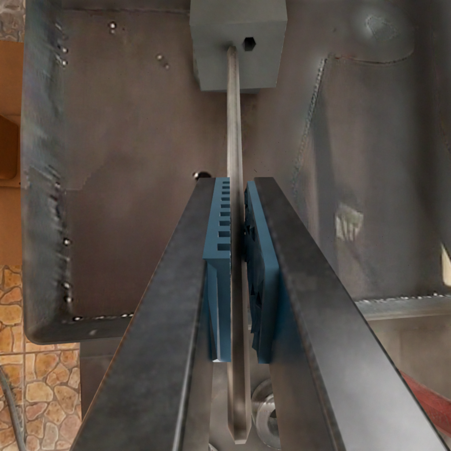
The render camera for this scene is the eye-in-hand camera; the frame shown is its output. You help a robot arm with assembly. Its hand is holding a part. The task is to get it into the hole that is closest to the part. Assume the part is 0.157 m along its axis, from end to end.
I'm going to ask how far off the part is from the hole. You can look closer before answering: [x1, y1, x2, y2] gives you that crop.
[180, 20, 280, 120]
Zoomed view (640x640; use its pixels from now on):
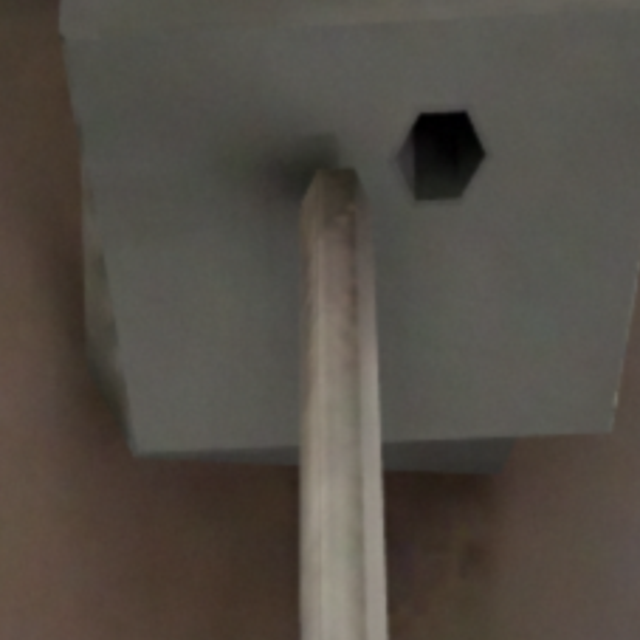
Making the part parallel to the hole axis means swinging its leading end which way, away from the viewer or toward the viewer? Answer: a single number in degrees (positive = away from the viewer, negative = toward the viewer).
-9.0
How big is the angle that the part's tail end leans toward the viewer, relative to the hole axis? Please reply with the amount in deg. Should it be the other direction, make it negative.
9.0
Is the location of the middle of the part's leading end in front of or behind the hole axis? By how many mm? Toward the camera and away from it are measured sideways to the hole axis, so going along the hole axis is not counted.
0.0 mm
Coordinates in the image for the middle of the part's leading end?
(335, 205)
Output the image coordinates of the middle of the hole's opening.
(440, 157)
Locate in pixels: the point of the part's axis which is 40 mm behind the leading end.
(342, 552)
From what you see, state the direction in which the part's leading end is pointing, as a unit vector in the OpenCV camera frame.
[0.00, -0.90, 0.45]
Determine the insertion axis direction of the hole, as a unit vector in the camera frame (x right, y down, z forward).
[0.00, -0.95, 0.30]
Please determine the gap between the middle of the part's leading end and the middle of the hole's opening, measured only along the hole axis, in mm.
4.1 mm
